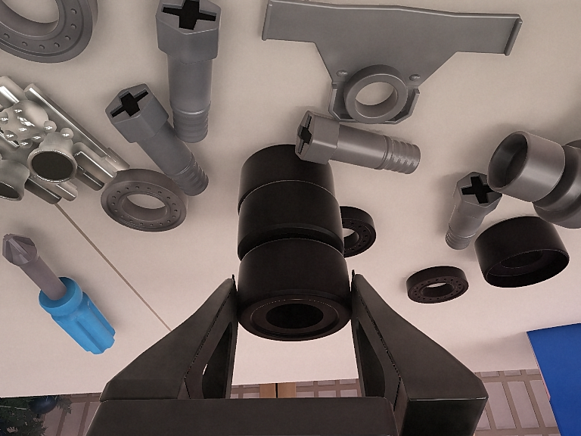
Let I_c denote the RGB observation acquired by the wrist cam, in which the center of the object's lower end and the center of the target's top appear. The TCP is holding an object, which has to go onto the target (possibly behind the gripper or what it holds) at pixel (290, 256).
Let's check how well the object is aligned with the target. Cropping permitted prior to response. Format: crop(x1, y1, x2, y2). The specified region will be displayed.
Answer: crop(170, 180, 350, 360)
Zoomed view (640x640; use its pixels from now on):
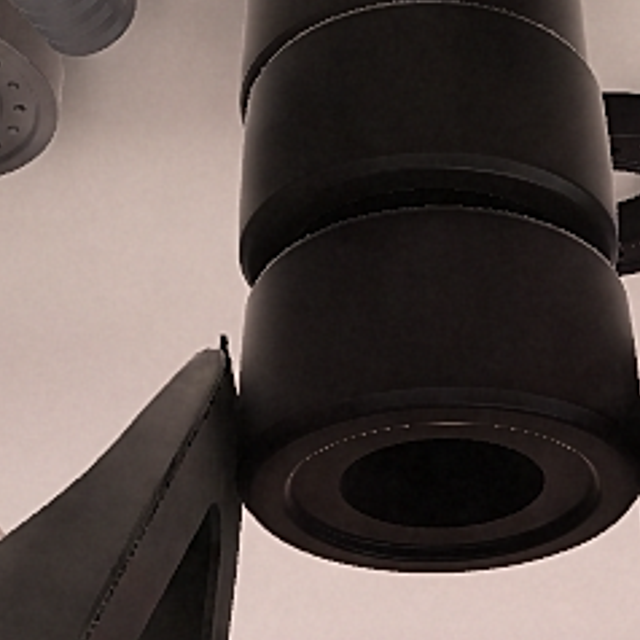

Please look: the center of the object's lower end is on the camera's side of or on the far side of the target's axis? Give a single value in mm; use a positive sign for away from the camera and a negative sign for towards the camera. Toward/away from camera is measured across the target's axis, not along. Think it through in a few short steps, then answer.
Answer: Leading end at (436, 313), target at (428, 272)
Gap along the axis ≈ 3.4 mm
Pushed straight on, it lands at (435, 288)
Its miss has a component of 16.2 px away from the camera
Scale that way ≈ 4.38 px/mm
Offset = 16.2 / 4.38 = 3.7 mm
=> 3.7

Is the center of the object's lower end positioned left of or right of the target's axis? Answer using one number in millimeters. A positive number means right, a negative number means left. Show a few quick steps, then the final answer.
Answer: Leading end at (436, 313), target at (428, 272)
Gap along the axis ≈ 3.4 mm
Pushed straight on, it lands at (435, 288)
Its miss has a component of 6.9 px right
Scale that way ≈ 8.45 px/mm
Offset = 6.9 / 8.45 = 0.8 mm
=> 0.8
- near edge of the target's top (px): (425, 163)
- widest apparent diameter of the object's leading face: 382 px
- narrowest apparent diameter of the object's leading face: 202 px
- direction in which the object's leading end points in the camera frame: [-0.02, -0.78, 0.62]
